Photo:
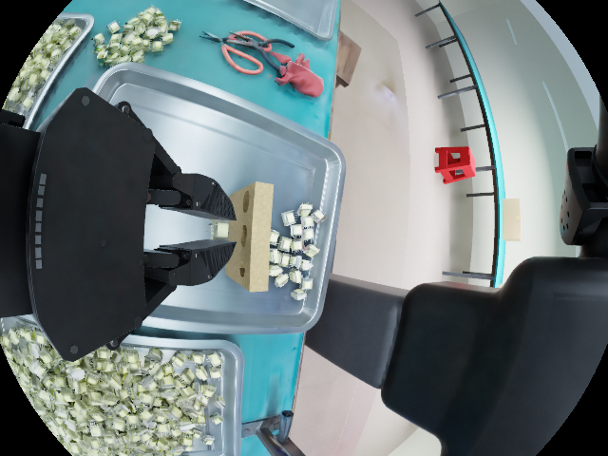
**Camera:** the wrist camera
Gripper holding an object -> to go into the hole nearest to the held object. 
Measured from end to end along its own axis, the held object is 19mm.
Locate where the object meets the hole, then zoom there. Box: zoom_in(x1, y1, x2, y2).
zoom_in(190, 180, 290, 280)
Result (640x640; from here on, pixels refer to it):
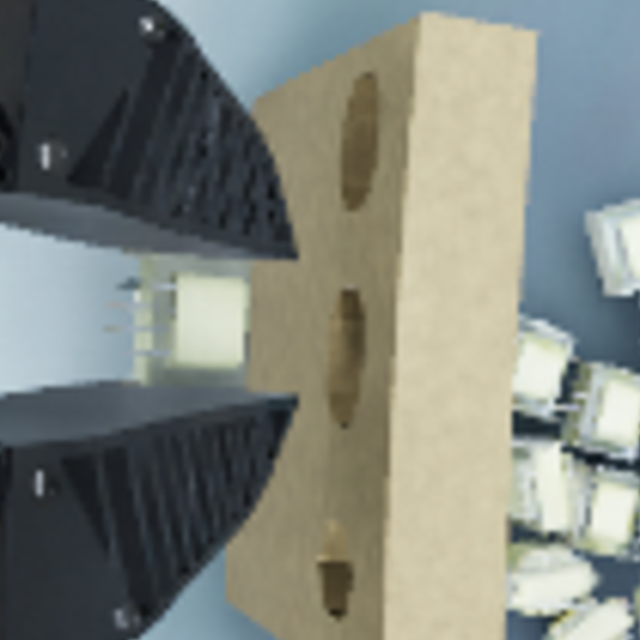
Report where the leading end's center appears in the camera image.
(241, 325)
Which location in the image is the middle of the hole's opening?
(344, 356)
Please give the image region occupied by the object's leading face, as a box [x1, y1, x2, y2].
[228, 260, 255, 390]
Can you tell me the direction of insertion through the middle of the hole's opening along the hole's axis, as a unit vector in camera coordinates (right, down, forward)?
[0.82, 0.07, 0.56]
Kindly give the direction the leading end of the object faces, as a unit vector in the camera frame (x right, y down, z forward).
[0.73, 0.06, 0.68]
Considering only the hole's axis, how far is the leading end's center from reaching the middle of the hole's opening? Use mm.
18.1 mm
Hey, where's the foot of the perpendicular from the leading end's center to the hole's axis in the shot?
(225, 349)
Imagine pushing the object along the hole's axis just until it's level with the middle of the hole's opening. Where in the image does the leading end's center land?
(363, 333)
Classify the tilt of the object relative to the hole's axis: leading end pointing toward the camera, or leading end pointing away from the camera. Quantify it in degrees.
away, 8.3 degrees
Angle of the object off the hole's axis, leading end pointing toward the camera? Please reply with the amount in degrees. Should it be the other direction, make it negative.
-8.3
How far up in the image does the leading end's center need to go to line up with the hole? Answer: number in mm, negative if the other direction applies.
-3.5
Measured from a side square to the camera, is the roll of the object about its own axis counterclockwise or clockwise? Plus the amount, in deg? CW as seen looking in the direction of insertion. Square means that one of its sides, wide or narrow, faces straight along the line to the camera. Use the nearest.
counterclockwise, 0.5 degrees
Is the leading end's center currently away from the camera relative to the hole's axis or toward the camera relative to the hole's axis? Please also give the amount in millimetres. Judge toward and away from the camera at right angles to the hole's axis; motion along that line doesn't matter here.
Can't tell exactly from this view: somewhere between 13.0 mm toward and 1.0 mm toward. A closer look or another angle would help.
